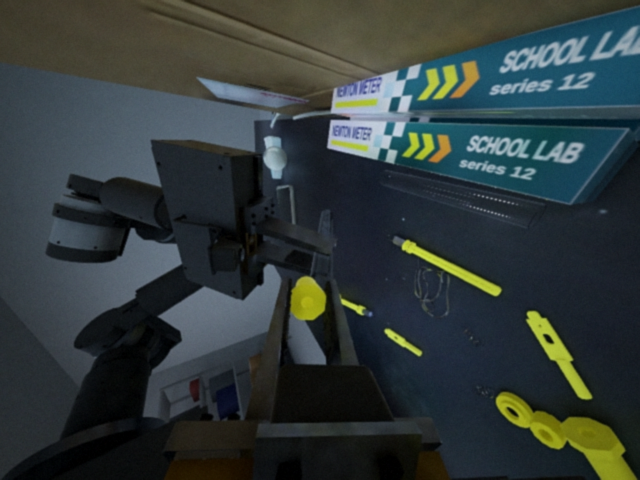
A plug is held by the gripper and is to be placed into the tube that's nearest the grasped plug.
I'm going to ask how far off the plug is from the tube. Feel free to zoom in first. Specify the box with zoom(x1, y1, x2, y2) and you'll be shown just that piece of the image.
zoom(260, 260, 360, 360)
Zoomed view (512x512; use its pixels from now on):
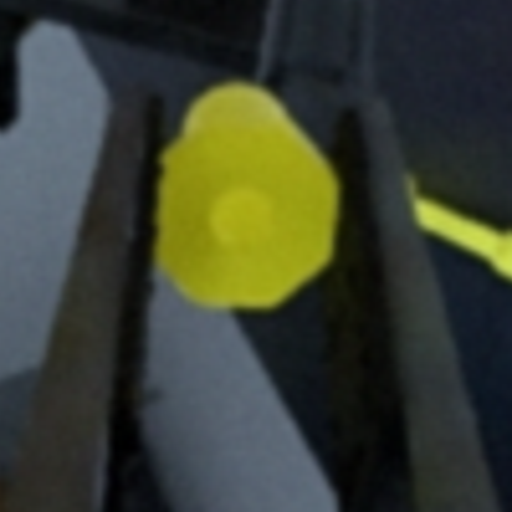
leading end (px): (236, 134)
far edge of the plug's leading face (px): (232, 184)
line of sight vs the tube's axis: 41°
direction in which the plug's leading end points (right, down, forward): [-0.10, -0.13, 0.99]
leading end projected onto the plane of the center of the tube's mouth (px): (241, 107)
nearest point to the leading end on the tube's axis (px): (310, 138)
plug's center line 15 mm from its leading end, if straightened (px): (222, 209)
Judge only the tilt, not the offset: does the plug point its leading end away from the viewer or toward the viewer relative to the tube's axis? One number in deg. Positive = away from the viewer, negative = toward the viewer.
22
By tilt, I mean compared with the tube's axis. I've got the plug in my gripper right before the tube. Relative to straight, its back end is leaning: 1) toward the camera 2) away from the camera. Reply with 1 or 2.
1
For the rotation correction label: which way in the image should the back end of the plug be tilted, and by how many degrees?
Left, 7°
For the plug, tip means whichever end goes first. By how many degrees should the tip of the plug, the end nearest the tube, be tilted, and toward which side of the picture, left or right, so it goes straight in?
7° to the right
